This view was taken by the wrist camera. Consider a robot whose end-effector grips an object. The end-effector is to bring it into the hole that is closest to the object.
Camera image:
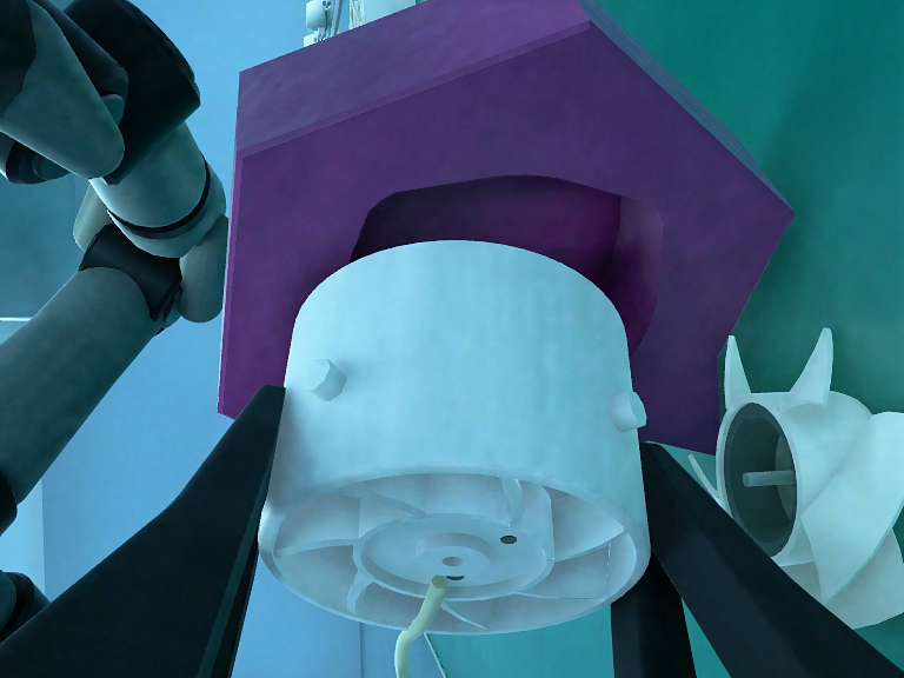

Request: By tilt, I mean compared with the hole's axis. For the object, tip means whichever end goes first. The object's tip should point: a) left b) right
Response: a

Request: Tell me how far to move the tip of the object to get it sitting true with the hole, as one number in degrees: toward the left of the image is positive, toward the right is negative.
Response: 12°

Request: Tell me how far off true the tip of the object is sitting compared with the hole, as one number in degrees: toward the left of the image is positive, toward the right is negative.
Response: -12°

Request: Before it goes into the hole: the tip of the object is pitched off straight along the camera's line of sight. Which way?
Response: Toward the lens

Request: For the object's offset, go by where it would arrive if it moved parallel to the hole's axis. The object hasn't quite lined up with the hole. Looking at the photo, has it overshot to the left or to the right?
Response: It has overshot to the left.

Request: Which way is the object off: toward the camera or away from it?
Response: Toward the camera, 1.7 mm.
